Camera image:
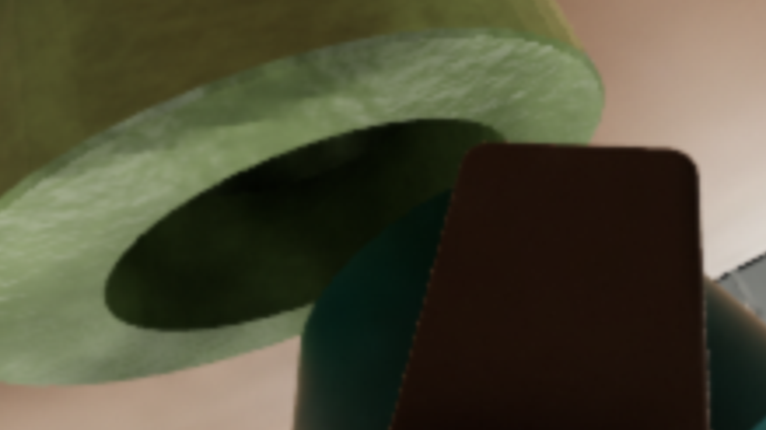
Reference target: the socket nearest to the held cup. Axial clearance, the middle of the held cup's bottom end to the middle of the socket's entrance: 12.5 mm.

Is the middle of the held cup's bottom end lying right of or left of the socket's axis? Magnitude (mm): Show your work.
Leading end at (440, 276), socket at (333, 232)
Gap along the axis ≈ 12.5 mm
Pushed straight in, it lands at (412, 204)
Its miss has a component of 83.9 px right
Scale that way ≈ 6.66 px/mm
Offset = 83.9 / 6.66 = 12.6 mm
=> right, 12.6 mm

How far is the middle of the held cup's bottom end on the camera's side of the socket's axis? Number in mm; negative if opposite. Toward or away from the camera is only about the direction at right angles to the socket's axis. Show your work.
Leading end at (440, 276), socket at (333, 232)
Gap along the axis ≈ 12.5 mm
Pushed straight in, it lands at (412, 204)
Its miss has a component of 4.7 px farther from the camera
Scale that way ≈ 2.31 px/mm
Offset = 4.7 / 2.31 = 2.0 mm
=> -2.0

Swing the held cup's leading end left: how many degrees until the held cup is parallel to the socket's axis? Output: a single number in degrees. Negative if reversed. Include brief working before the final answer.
Leading end at (440, 276)
10 mm back along its center line: (475, 330)
If it were straight, that would be at (465, 339)
The difference has a component of 11.8 px right
At about 7.1 px/mm, that's 11.8 / 7.1 = 1.7 mm
Its tail end leans asin(1.7 / 10) = 10° that way, so its leading end points left
=> -10

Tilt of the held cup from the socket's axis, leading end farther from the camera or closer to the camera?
farther

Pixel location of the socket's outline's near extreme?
(289, 150)

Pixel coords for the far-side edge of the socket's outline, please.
(360, 284)

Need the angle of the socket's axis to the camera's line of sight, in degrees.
69°

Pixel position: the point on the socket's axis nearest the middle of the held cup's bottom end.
(358, 310)
